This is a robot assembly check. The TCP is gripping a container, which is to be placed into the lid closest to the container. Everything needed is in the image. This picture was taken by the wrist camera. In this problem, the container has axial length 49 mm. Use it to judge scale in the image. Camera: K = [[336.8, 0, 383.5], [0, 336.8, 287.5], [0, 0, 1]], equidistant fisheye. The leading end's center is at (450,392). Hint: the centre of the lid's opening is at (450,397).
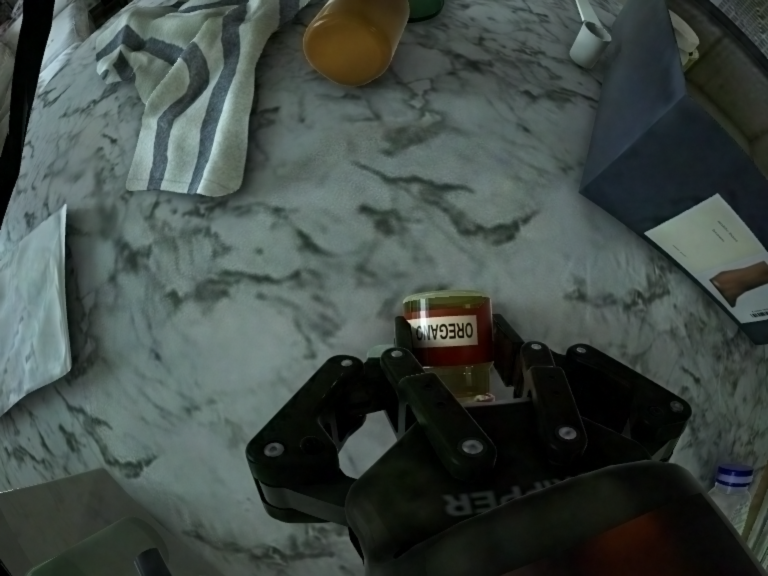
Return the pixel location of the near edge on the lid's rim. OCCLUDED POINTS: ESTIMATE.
(450,404)
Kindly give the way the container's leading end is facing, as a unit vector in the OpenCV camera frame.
[0.04, 0.99, -0.16]
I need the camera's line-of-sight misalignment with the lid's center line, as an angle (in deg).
82°
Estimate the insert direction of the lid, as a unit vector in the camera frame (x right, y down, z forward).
[0.02, 0.98, -0.18]
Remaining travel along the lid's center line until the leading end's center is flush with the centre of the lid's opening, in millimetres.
2.5 mm
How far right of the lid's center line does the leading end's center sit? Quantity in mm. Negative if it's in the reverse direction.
0.1
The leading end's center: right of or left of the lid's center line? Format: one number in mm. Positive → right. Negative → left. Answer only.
0.1
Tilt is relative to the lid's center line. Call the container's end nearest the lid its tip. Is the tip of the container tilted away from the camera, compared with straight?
Yes
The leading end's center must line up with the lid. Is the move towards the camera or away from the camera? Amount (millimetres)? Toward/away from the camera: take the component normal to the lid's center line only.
Hard to tell from this view: somewhere between 9.0 mm towards and 6.0 mm away. A closer look or another angle would help.
